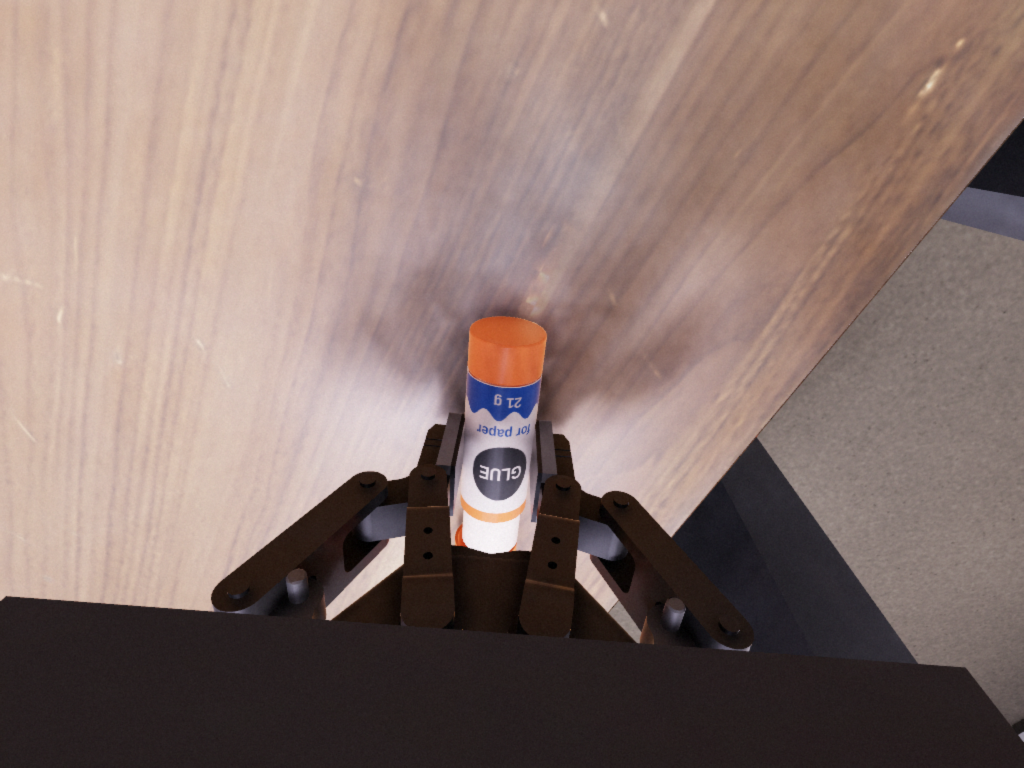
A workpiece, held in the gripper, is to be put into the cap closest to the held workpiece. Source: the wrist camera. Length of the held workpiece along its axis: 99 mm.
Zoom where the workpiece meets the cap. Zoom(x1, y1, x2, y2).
zoom(360, 350, 590, 580)
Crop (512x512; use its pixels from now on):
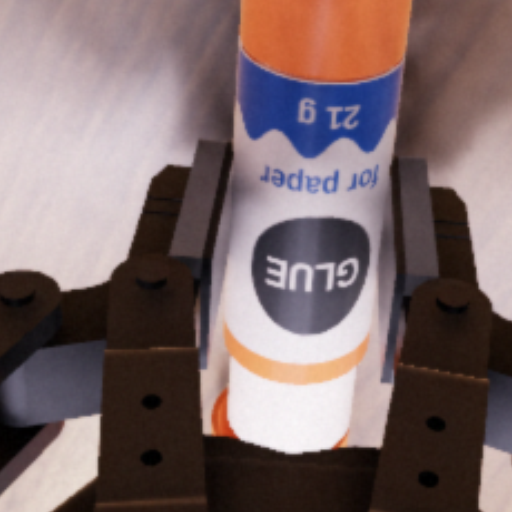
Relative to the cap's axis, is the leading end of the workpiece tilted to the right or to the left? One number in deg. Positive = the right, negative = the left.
-1
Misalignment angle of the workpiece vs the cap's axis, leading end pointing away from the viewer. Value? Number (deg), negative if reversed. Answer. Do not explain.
1
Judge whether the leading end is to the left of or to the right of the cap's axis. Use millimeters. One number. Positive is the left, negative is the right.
-1.6
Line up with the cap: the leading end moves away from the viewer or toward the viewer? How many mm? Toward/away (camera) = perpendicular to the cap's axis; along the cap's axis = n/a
0.2 mm away
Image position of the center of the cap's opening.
[280, 416]
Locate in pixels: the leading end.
[288, 412]
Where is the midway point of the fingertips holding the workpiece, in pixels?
[306, 211]
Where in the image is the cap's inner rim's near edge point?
[277, 463]
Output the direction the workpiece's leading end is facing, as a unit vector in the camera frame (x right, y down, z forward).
[-0.09, 0.88, 0.47]
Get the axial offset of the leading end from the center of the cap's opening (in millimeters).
1.6
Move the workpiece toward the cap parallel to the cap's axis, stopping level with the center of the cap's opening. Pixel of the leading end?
[288, 417]
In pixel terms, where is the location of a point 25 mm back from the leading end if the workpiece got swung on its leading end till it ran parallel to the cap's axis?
[296, 313]
